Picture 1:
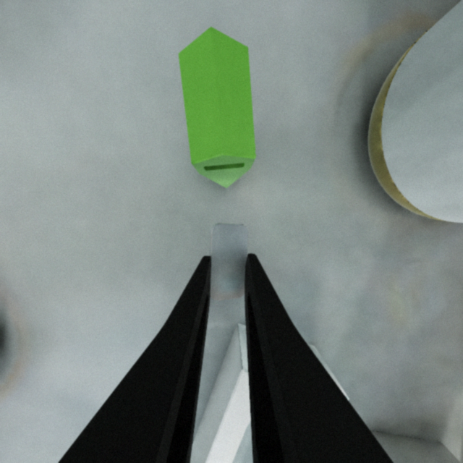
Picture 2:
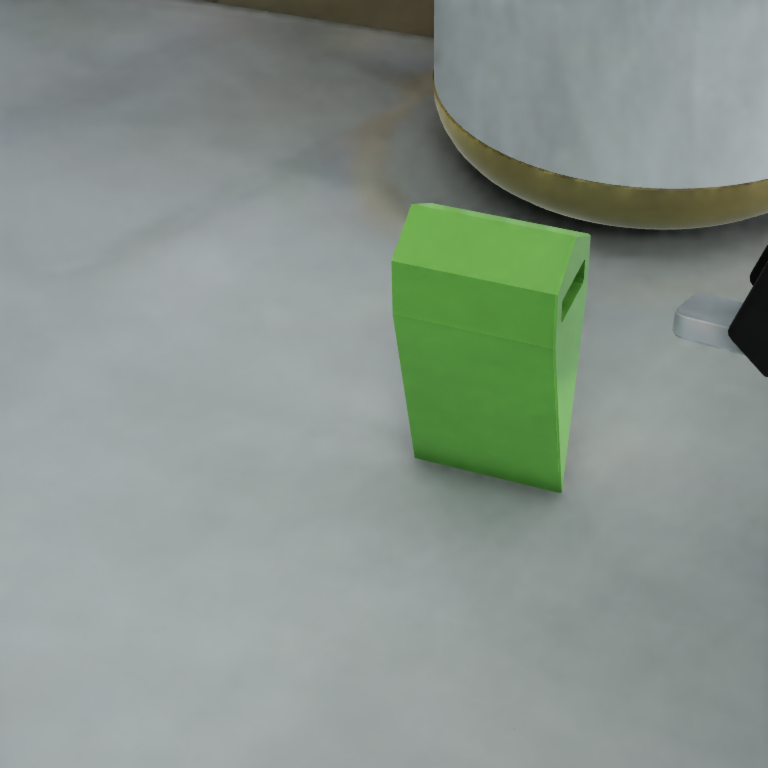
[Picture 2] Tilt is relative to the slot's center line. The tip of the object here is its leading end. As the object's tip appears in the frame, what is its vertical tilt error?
Tip tilted up
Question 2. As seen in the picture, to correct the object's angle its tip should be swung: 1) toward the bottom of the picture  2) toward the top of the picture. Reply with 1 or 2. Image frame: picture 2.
1
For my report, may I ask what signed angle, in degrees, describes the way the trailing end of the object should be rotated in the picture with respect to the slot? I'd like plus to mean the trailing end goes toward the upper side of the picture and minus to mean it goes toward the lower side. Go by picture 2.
+2°
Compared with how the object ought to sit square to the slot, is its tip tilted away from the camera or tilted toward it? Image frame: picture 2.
Away from the camera
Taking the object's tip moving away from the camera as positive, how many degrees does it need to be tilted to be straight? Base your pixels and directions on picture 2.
-8°
